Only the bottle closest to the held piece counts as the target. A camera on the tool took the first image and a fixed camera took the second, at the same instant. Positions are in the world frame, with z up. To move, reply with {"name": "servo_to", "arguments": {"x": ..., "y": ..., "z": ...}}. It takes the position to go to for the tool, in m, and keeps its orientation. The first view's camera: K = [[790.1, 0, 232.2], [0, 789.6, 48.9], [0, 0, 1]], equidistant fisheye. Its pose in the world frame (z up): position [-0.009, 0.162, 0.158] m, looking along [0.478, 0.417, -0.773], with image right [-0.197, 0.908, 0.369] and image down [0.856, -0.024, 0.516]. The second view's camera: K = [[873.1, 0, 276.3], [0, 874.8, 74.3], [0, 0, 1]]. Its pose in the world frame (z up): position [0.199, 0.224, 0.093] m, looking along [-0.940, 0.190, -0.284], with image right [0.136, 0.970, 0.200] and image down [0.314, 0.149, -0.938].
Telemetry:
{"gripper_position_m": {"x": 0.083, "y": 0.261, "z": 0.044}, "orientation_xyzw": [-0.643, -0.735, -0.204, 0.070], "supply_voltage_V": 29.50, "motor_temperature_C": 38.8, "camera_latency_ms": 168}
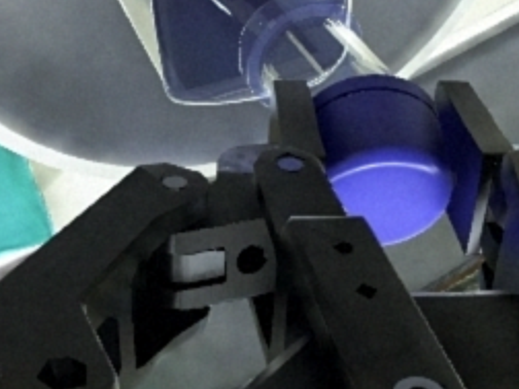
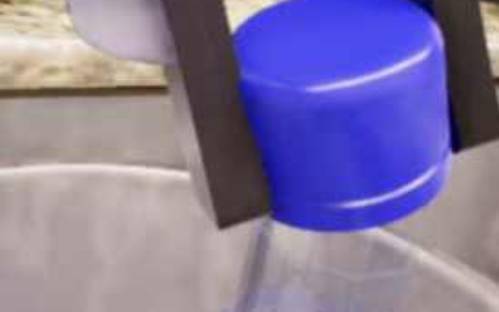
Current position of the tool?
{"x": 0.083, "y": 0.261, "z": 0.044}

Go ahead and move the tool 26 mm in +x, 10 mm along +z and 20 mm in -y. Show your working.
Now at {"x": 0.083, "y": 0.261, "z": 0.044}
Move by {"x": 0.026, "y": -0.020, "z": 0.010}
x: 0.083 + 0.026 = 0.109
y: 0.261 - 0.020 = 0.241
z: 0.044 + 0.010 = 0.054
Answer: {"name": "servo_to", "arguments": {"x": 0.109, "y": 0.241, "z": 0.054}}
